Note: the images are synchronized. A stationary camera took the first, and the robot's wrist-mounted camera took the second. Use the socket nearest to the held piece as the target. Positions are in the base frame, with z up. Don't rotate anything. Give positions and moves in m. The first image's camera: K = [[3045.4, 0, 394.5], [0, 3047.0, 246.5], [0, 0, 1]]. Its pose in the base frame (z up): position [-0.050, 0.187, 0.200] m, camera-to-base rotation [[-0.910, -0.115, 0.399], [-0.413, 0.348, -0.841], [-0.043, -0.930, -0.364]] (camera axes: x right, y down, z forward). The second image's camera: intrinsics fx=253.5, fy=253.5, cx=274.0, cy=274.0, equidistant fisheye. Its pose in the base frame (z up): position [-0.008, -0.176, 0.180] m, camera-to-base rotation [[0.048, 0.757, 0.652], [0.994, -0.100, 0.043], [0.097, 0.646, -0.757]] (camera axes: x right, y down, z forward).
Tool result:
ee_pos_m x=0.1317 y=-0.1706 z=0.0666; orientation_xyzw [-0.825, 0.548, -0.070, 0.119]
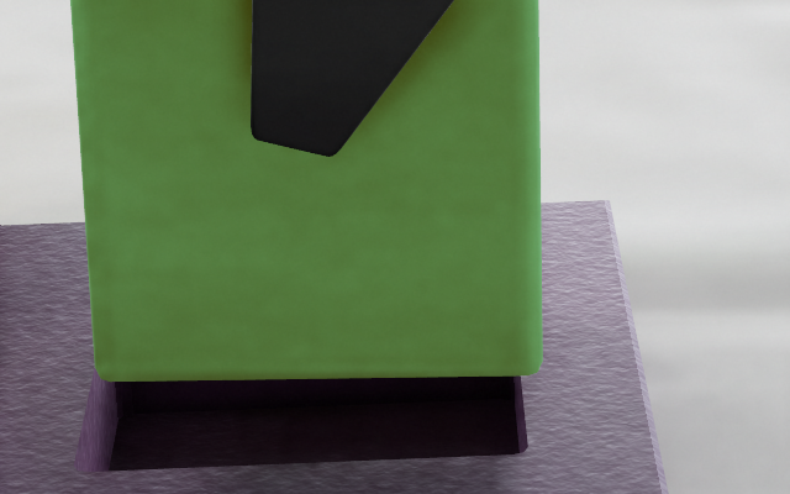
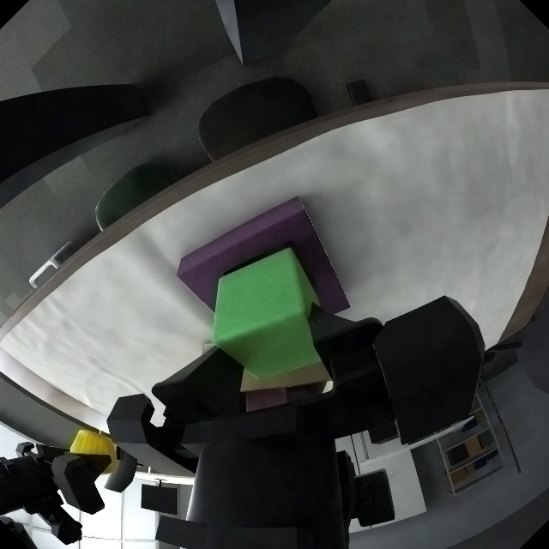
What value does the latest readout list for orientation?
[-0.825, 0.548, -0.070, 0.119]

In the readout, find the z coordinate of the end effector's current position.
0.0666

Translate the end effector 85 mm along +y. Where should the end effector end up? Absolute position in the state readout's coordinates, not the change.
x=0.1317 y=-0.0856 z=0.0666
